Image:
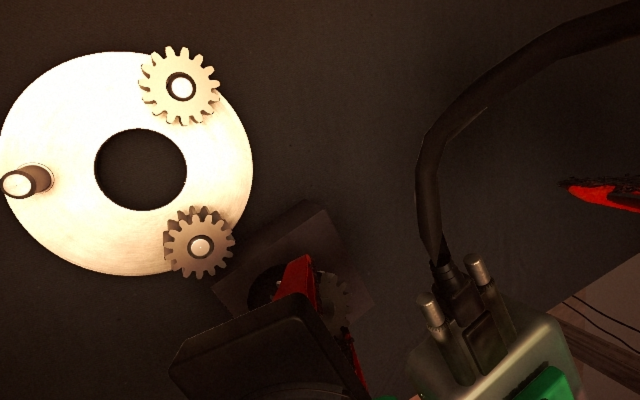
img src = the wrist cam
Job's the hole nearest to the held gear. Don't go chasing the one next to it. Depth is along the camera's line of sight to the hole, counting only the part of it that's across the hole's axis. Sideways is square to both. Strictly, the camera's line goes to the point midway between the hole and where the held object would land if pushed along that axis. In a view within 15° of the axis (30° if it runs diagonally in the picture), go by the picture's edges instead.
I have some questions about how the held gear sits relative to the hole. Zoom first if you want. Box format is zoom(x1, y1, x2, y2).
zoom(210, 220, 380, 390)
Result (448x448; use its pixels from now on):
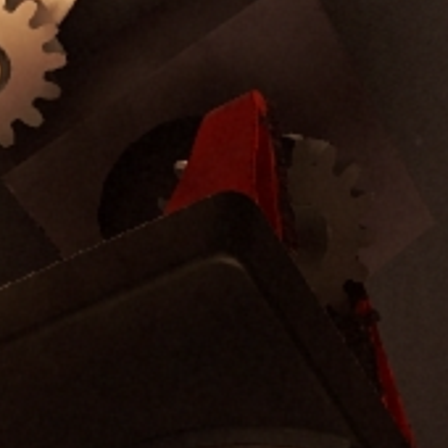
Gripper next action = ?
Swing the held gear's rear end 16° left and 5° away from the camera, pivoting on its leading end. Shift the held gear 7 mm left and 6 mm away from the camera. Then slide it straight in.
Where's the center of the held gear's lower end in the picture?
(236, 217)
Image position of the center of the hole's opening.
(186, 200)
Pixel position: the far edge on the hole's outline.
(231, 258)
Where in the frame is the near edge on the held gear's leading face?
(184, 151)
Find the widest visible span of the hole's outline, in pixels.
184 px
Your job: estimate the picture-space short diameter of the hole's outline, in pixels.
151 px
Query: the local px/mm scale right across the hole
4.0
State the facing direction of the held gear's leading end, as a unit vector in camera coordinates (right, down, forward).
[-0.58, 0.05, 0.82]
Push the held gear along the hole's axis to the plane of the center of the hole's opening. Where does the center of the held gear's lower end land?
(195, 166)
